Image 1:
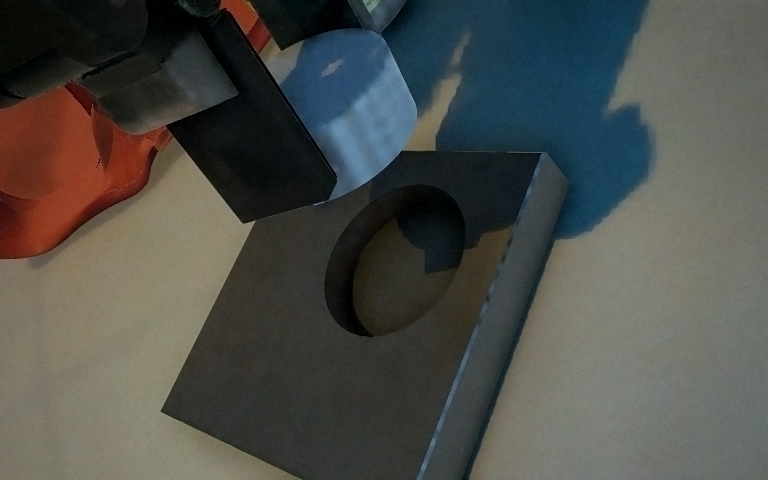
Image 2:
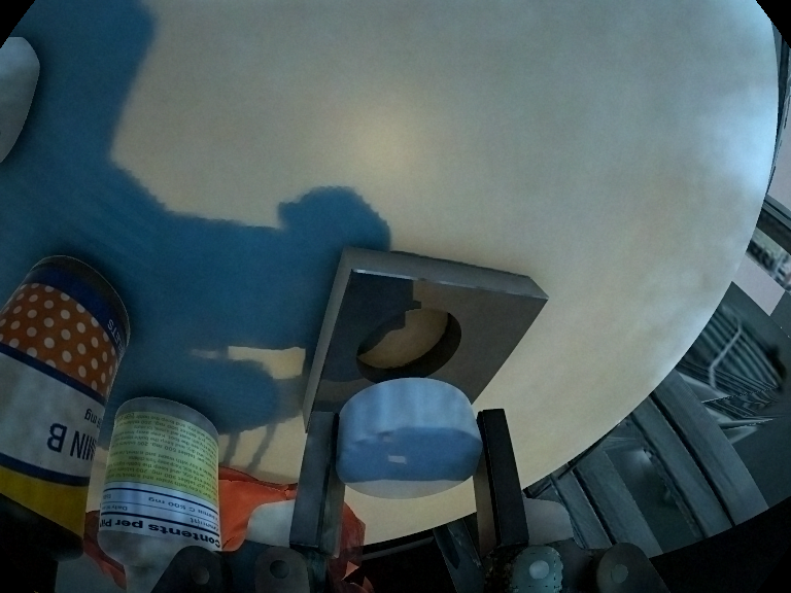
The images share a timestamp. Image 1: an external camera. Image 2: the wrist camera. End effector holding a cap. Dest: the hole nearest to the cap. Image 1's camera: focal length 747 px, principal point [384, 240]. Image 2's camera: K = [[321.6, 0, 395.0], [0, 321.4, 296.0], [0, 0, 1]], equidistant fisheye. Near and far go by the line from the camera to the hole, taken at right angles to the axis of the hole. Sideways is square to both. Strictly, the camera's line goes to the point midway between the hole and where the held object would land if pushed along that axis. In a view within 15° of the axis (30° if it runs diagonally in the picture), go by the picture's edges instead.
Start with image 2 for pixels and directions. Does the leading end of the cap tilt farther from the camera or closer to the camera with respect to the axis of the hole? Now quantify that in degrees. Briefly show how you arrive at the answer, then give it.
If it were straight, the cap would be seen about 64° from end-on
It's seen about 53° from end-on
Its back end leans 64 - 53 = 11° closer to the camera, so its leading end points farther from the camera
=> 11 degrees farther
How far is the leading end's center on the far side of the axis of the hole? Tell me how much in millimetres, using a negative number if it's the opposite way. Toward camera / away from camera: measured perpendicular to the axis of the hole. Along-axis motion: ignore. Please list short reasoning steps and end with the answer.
Image 2: leading end at [405, 424], hole at [410, 351]
Image 1: leading end at [332, 142], hole at [391, 257]
Let g be the gap along the axis, d the offset away from image 2's camera, and s the offset to the right in image 2
s ≈ -10.4 mm
In image 2 it looks 19.5 mm out along the axis: 0.79 g + 0.62 d + 0.03 s = 19.5
In image 1 it looks -11.4 mm across the axis (down is positive): 0.83 d + 0.56 s = -11.4
Solving: g = 30.4 mm, d = -6.7 mm
=> -6.7
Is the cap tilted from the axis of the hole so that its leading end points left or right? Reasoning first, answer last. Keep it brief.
Leading end at [405, 424]
10 mm back along its center line: [409, 453]
If it were straight, that would be at [416, 454]
The difference has a component of 5.9 px left
At about 3.65 px/mm, that's 5.9 / 3.65 = 1.6 mm
Its back end leans asin(1.6 / 10) = 9° that way, so its leading end points right
=> Right
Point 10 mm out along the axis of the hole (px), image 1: [366, 237]
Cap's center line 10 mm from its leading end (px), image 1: [311, 106]
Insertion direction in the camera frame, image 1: [0.57, 0.47, 0.67]
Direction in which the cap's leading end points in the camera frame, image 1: [0.40, 0.67, 0.63]
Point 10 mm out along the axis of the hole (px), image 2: [419, 371]
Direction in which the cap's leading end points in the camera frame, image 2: [-0.08, -0.50, 0.86]
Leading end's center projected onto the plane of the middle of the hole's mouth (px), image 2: [379, 350]
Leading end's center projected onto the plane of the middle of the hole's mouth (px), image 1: [409, 212]
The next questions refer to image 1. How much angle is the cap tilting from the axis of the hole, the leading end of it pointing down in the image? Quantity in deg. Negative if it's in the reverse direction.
+15
